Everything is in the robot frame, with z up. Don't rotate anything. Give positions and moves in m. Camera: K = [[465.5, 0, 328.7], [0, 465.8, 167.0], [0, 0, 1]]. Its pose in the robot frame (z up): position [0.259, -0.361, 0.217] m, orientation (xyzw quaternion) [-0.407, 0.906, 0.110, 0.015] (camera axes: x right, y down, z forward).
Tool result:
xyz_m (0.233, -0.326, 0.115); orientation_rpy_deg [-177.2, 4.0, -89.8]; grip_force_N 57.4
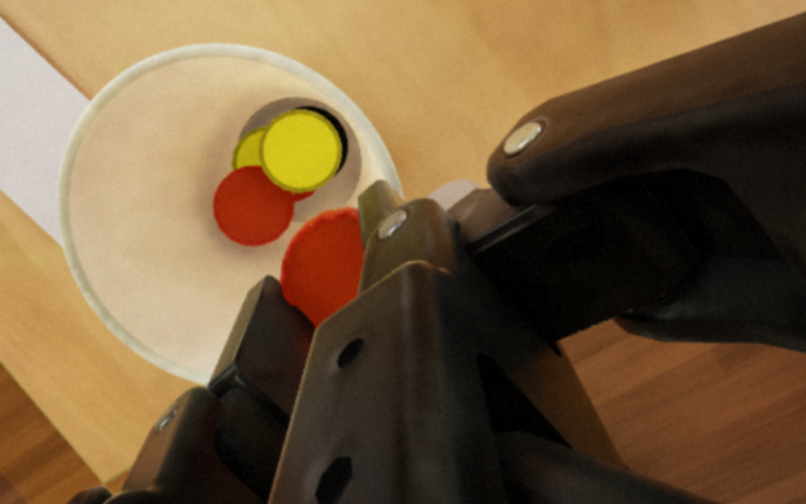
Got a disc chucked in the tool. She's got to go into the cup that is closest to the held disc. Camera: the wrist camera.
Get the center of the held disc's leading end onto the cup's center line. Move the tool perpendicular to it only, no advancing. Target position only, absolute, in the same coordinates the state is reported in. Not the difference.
(0.260, -0.309, 0.115)
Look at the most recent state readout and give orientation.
[-177.2, 4.0, -89.8]
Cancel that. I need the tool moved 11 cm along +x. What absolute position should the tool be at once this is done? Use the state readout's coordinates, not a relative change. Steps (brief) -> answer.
Now at (0.233, -0.326, 0.115)
Move by (0.110, 0.000, 0.000)
x: 0.233 + 0.110 = 0.343
y: -0.326 + 0.000 = -0.326
z: 0.115 + 0.000 = 0.115
So: (0.343, -0.326, 0.115)
